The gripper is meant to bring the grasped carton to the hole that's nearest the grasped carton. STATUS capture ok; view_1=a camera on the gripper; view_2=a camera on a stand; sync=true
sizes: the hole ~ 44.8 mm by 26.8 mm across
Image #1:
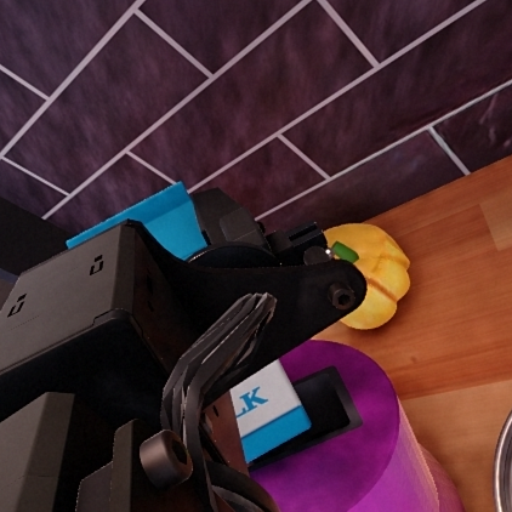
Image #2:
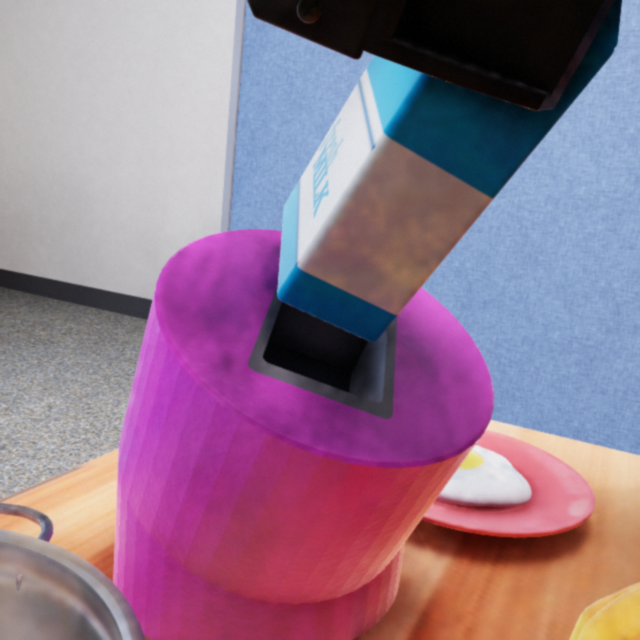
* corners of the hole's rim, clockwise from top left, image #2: (296, 260), (389, 296), (382, 404), (261, 360)

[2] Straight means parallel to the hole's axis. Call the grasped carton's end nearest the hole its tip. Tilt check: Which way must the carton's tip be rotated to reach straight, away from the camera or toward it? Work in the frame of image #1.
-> The tip must be rotated 10° away from the camera.

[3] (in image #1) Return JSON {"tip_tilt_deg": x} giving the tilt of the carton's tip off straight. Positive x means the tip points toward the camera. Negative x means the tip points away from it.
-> {"tip_tilt_deg": 10}
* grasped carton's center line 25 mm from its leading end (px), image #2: (379, 191)
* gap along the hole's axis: 5.0 mm
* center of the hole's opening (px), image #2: (334, 323)
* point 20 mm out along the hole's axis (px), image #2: (366, 254)
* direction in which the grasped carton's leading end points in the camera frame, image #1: [0.46, 0.87, 0.18]
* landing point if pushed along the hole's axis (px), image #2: (317, 287)
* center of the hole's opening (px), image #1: (283, 419)

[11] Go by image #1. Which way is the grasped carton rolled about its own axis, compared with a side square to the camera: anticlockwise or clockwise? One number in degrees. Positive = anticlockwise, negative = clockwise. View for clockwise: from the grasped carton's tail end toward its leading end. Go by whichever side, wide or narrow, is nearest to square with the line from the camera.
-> -5
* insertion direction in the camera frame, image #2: [-0.34, 0.77, 0.55]
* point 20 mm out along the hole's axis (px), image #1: (262, 382)

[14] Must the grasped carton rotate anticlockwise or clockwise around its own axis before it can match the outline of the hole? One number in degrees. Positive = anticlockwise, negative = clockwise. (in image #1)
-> -9

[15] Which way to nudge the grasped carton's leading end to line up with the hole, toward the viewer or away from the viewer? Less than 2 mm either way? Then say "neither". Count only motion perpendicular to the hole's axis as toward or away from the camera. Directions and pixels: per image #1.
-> away
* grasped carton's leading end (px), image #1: (248, 437)
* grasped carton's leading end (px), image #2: (324, 271)
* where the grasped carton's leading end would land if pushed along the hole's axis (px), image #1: (254, 446)
